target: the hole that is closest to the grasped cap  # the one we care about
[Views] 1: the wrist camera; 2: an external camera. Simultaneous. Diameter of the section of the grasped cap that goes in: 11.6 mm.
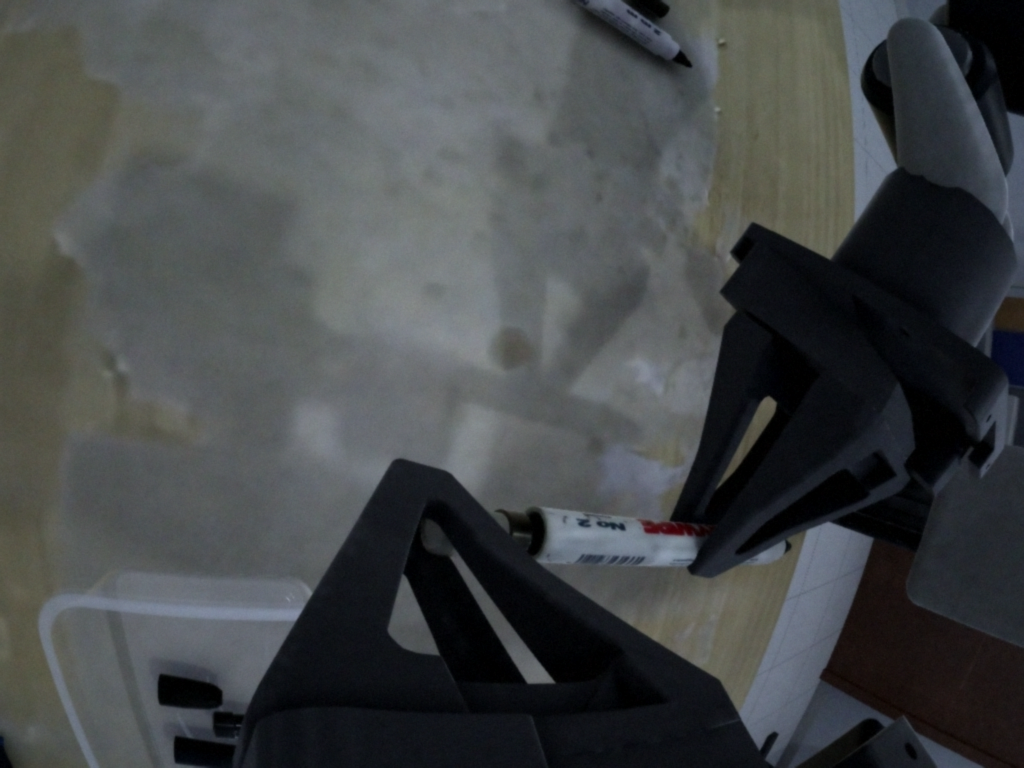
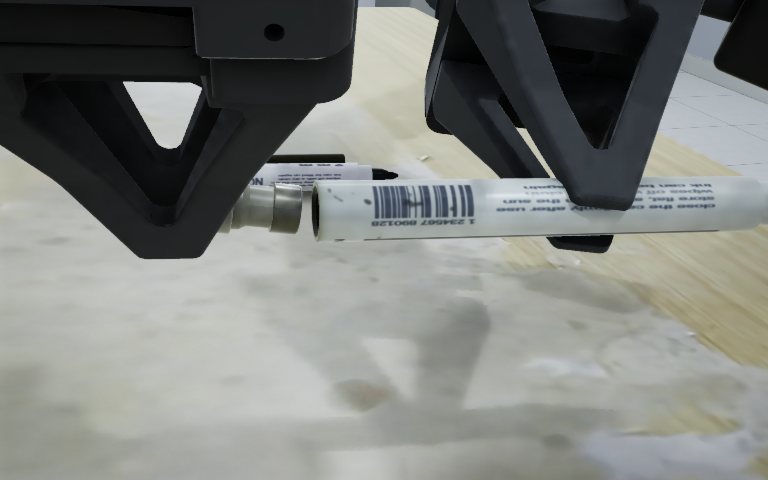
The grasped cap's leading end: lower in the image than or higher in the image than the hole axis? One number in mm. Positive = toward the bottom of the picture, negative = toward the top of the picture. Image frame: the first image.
0
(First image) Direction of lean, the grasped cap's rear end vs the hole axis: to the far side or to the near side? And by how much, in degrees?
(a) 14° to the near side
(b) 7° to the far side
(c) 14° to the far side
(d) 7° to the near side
d
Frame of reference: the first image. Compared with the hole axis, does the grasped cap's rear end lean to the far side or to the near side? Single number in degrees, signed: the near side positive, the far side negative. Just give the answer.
7
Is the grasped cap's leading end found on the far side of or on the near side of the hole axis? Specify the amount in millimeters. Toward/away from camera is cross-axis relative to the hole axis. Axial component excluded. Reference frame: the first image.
0 mm
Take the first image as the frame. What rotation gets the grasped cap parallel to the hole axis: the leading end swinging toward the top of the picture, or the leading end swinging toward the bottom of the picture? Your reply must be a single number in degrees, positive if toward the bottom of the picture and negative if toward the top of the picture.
1
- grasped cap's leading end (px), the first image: (518, 533)
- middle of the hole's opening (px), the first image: (530, 533)
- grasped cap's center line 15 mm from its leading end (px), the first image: (468, 529)
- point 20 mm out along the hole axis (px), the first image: (460, 525)
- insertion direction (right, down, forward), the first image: [0.86, 0.24, 0.46]
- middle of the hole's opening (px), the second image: (315, 211)
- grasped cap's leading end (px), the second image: (298, 210)
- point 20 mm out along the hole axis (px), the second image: (228, 213)
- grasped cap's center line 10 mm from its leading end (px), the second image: (255, 206)
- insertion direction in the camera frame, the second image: [0.98, -0.03, 0.21]
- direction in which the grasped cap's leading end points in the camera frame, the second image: [0.97, 0.09, 0.24]
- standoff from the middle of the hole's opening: 4 mm
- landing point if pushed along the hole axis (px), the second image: (315, 210)
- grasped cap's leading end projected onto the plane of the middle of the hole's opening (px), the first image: (531, 535)
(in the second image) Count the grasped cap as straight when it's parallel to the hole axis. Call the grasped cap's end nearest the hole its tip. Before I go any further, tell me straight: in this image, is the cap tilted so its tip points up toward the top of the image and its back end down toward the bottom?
No
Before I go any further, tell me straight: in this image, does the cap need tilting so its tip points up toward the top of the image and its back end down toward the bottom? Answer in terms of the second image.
Yes
